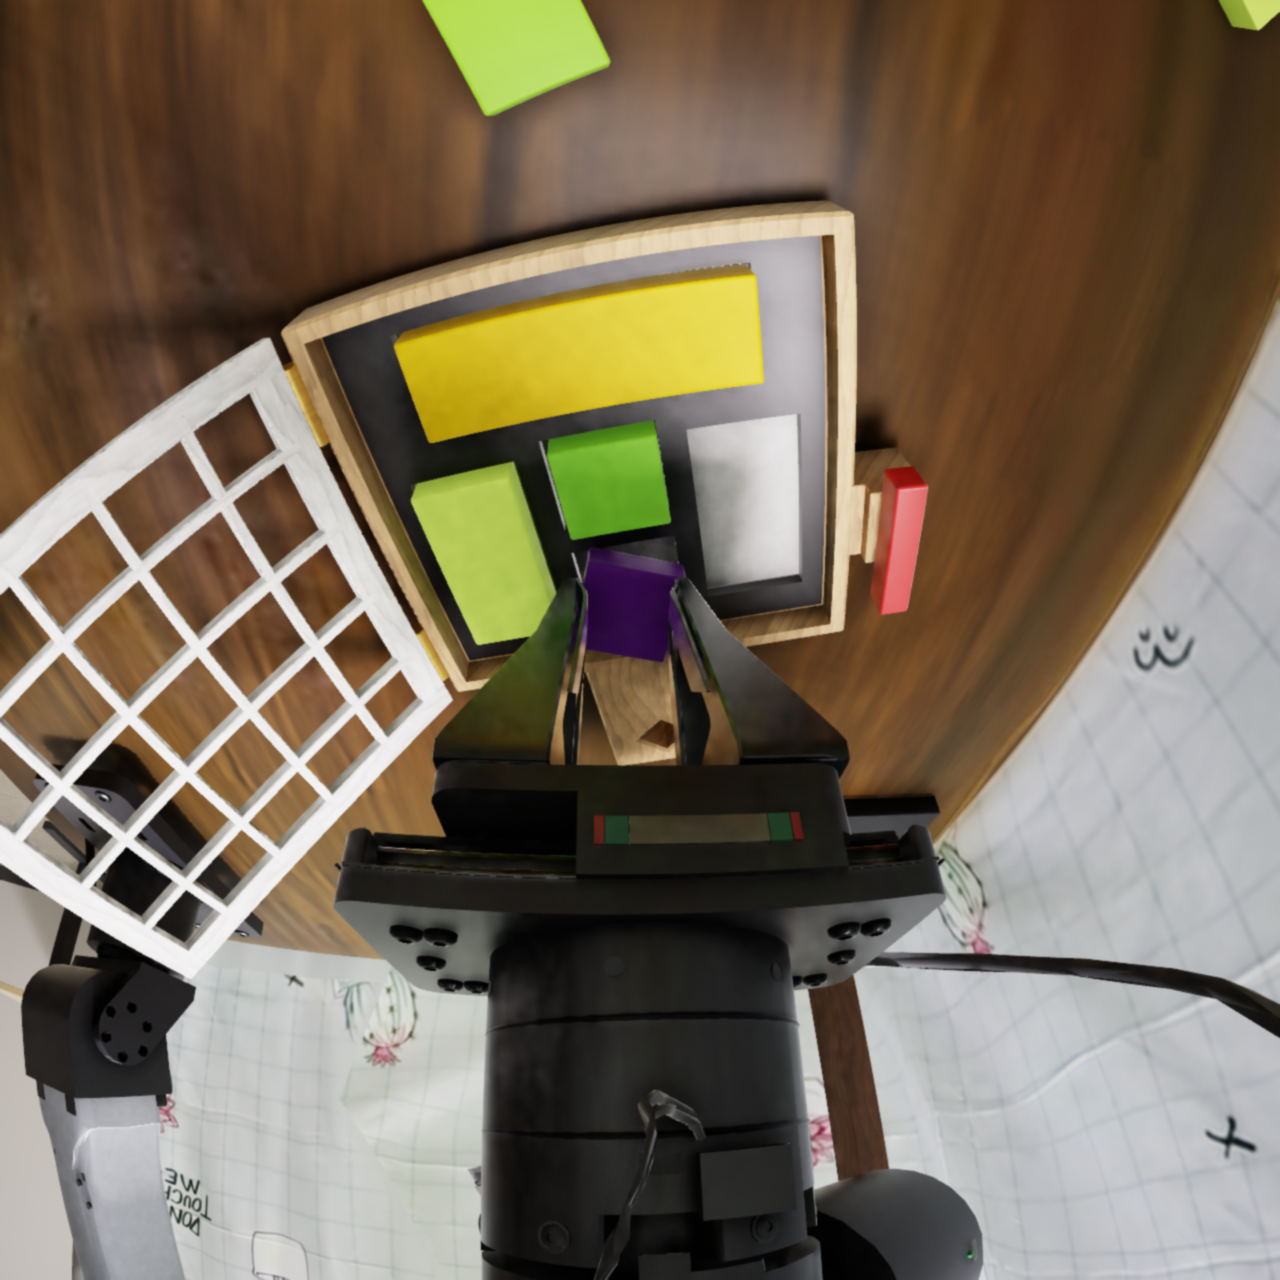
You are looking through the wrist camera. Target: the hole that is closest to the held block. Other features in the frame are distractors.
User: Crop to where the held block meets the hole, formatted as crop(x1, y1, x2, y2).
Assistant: crop(490, 470, 730, 710)
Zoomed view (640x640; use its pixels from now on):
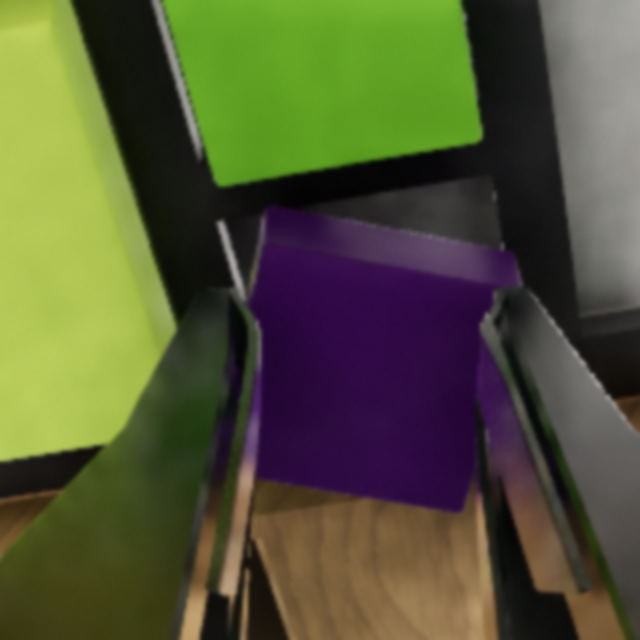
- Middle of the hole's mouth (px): (376, 300)
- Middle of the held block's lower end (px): (364, 338)
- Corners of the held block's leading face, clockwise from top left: (265, 202), (516, 250), (455, 464), (220, 423)
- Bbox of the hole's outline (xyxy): [215, 173, 524, 415]
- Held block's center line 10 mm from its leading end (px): (367, 381)
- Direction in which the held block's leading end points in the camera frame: [-0.04, -0.51, 0.86]
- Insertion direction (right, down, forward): [-0.07, -0.72, 0.69]
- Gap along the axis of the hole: 0.0058 m
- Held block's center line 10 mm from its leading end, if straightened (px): (369, 402)
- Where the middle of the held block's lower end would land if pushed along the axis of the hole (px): (361, 303)
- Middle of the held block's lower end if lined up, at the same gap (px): (379, 335)

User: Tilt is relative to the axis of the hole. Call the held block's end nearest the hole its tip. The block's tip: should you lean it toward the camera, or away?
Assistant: toward

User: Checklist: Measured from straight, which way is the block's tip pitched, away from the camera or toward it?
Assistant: The tip is pitched 15° away from the camera.

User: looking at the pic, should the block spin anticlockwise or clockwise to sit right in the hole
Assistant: anticlockwise

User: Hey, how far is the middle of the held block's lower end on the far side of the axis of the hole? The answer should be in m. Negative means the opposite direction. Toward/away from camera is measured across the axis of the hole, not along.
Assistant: +0.0002

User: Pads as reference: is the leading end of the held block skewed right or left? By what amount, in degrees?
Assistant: 0 deg

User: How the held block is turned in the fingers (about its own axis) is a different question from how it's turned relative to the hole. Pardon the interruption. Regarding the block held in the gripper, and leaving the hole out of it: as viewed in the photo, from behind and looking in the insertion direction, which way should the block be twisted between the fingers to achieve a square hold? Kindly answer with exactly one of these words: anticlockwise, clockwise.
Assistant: anticlockwise

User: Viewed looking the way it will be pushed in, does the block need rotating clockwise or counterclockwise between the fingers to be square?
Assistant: counterclockwise
